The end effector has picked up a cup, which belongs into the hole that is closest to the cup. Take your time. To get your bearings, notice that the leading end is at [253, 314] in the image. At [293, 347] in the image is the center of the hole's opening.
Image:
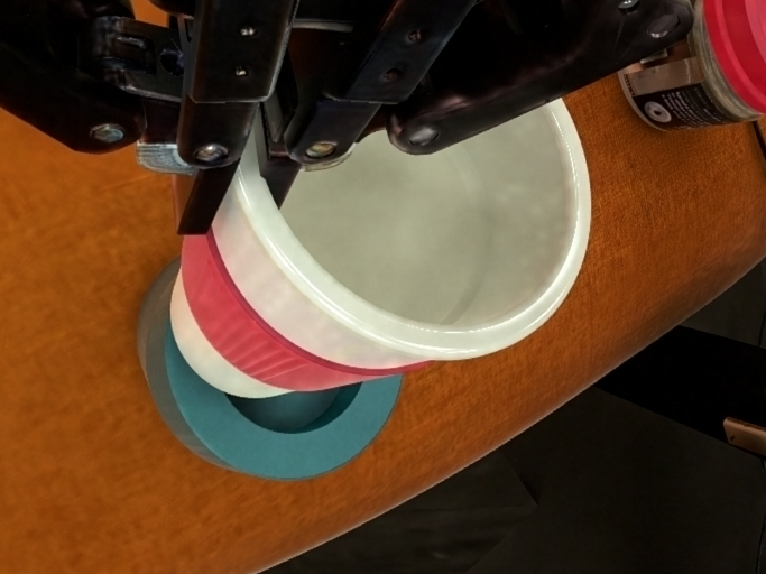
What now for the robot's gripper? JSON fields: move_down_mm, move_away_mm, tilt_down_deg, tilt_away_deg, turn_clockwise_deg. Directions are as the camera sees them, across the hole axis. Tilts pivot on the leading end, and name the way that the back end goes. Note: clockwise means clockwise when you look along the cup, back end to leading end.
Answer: {"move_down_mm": 18.4, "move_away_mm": 15.2, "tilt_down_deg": 6, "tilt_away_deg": 3, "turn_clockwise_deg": 0}
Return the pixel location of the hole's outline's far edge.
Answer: [364, 323]
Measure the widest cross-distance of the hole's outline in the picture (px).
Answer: 170 px
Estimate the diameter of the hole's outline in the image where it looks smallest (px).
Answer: 155 px
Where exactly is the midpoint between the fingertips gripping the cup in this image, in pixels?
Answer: [222, 191]
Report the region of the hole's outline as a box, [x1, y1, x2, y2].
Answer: [212, 264, 367, 433]
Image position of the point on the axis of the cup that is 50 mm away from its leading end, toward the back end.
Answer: [287, 280]
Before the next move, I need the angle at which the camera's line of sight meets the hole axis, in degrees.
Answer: 23 degrees
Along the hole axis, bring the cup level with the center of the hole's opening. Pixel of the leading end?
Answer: [248, 316]
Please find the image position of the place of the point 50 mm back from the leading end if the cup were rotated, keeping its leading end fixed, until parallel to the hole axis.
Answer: [299, 294]
